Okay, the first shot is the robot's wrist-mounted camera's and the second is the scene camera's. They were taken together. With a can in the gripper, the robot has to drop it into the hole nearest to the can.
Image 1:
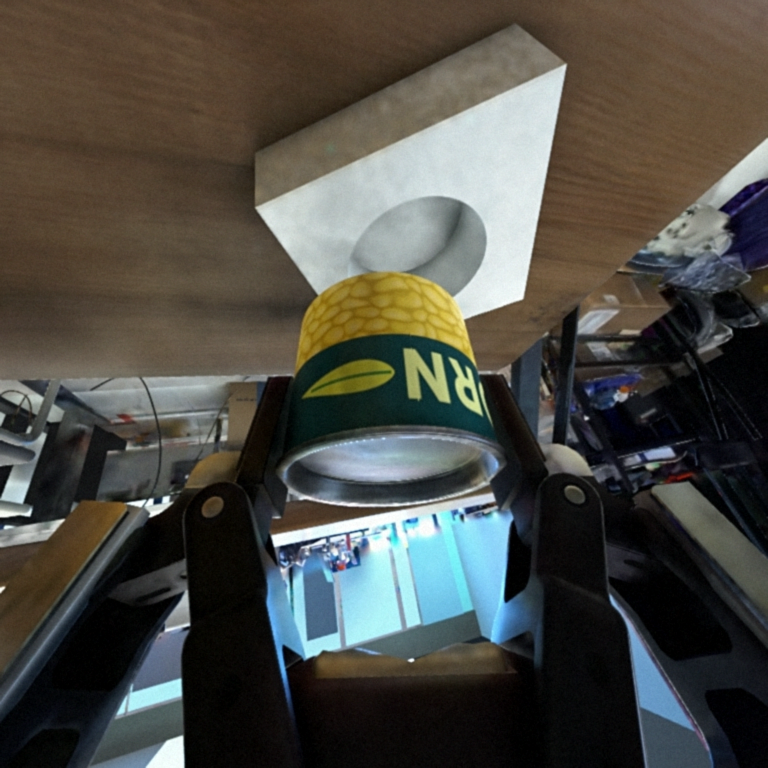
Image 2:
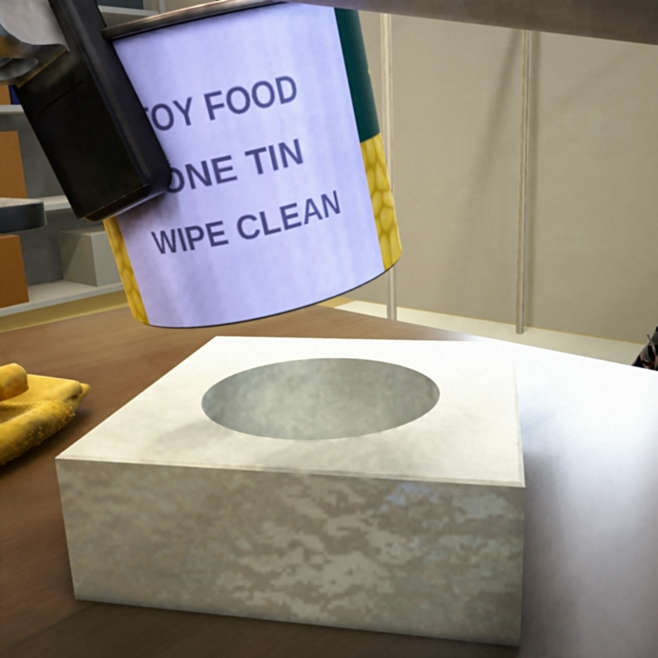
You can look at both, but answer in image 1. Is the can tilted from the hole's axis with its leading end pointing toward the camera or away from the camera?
away
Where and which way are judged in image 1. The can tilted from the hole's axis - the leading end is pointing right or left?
right
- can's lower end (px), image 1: [383, 339]
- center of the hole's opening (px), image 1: [417, 267]
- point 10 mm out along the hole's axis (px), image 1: [423, 283]
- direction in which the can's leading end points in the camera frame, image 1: [-0.04, -0.83, 0.56]
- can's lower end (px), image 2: [267, 277]
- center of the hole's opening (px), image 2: [320, 392]
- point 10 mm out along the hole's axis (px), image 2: [319, 357]
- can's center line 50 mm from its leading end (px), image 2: [212, 52]
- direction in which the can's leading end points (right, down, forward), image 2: [0.21, 0.92, 0.33]
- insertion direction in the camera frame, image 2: [0.04, 0.97, 0.26]
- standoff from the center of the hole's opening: 36.0 mm
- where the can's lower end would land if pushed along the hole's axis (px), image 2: [276, 422]
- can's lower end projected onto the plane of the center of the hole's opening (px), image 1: [367, 276]
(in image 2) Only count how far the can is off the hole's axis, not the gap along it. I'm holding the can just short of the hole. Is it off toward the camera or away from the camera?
It's off toward the camera.
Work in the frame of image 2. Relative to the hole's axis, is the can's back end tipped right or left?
left
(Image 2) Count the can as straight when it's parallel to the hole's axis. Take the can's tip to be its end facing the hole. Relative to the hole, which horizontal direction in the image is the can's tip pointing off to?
Right
